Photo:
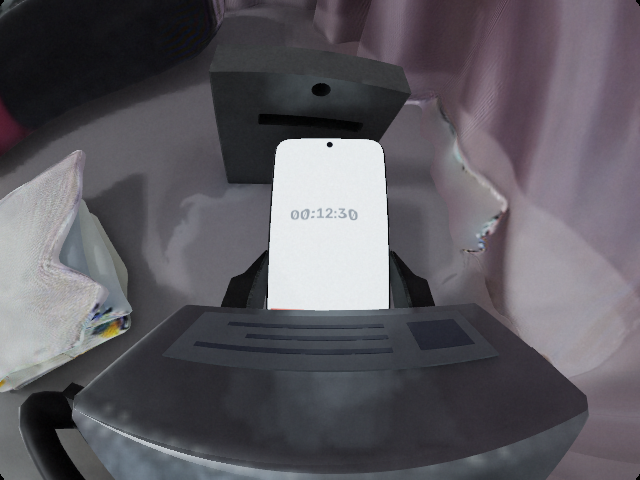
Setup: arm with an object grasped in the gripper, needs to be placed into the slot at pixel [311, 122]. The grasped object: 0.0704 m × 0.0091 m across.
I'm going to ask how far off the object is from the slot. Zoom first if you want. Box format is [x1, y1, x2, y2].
[150, 90, 460, 400]
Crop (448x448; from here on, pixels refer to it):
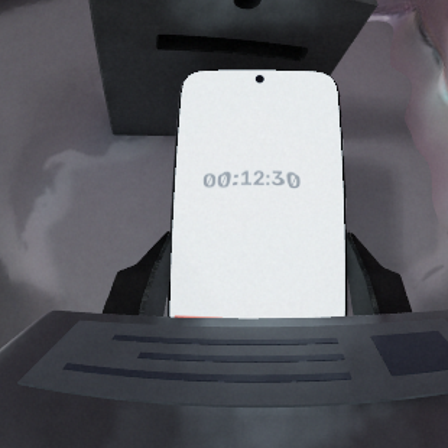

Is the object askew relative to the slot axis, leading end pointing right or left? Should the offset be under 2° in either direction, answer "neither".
Right

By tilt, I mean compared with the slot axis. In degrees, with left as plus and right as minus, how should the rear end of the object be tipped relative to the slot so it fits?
-4°

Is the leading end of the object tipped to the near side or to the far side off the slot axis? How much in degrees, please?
5° to the near side

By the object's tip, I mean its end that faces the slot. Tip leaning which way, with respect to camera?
Toward the camera.

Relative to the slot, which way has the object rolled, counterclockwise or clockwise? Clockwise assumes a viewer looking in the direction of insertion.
Counterclockwise

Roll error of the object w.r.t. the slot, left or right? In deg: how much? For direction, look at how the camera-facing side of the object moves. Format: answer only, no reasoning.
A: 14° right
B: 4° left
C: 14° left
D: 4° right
C

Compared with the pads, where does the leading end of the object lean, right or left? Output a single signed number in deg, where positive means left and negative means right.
0

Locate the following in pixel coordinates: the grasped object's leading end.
[259, 72]

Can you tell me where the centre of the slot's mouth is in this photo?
[233, 46]

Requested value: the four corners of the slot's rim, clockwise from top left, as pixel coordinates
[156, 33], [309, 48], [302, 61], [155, 49]

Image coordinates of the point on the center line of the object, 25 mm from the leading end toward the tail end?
[259, 122]

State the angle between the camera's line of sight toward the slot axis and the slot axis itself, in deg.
50

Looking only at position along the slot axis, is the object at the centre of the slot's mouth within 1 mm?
No

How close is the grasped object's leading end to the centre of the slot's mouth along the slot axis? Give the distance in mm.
16.4 mm

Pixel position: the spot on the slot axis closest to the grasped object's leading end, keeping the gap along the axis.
[234, 73]

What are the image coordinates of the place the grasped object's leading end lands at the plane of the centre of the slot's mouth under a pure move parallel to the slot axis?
[257, 45]
